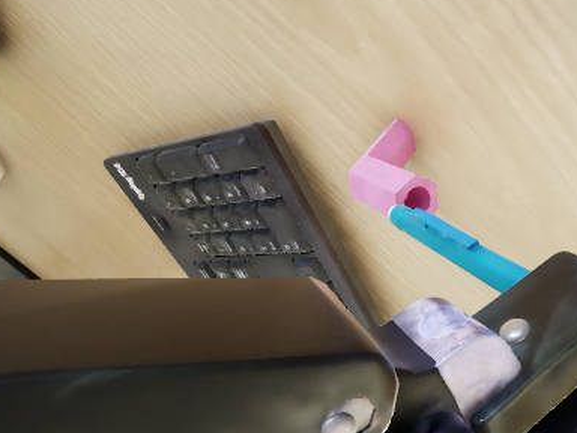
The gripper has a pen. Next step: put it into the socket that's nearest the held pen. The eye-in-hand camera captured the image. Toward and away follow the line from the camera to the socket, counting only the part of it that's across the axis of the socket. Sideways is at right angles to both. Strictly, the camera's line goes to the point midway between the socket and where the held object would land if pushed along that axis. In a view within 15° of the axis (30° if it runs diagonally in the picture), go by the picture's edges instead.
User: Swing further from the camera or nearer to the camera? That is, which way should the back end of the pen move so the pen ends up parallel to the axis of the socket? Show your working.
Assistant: If it were straight, the pen would be seen about 35° from end-on
It's seen about 27° from end-on
Its back end leans 35 - 27 = 8° nearer to the camera, so its leading end points further from the camera
So: Further
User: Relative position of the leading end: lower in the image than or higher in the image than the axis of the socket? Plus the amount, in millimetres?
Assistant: 7.2 mm lower
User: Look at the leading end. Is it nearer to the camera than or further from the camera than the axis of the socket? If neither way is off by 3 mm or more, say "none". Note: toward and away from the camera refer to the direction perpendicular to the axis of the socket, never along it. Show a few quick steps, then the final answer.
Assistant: Leading end at [395, 213], socket at [417, 202]
Gap along the axis ≈ 1.2 mm
Pushed straight in, it lands at [393, 212]
Its miss has a component of 16.3 px nearer to the camera
Scale that way ≈ 2.24 px/mm
Offset = 16.3 / 2.24 = 7.3 mm
So: Nearer
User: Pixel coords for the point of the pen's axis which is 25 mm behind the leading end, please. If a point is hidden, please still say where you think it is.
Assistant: [427, 231]
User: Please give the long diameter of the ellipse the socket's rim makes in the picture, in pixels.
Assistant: 32
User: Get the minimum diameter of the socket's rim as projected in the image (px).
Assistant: 25
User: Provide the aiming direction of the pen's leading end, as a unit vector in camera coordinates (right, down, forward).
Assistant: [-0.43, -0.23, 0.87]
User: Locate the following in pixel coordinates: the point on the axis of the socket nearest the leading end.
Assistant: [419, 202]
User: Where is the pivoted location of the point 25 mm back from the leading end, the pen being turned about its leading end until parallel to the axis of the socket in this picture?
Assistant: [435, 234]
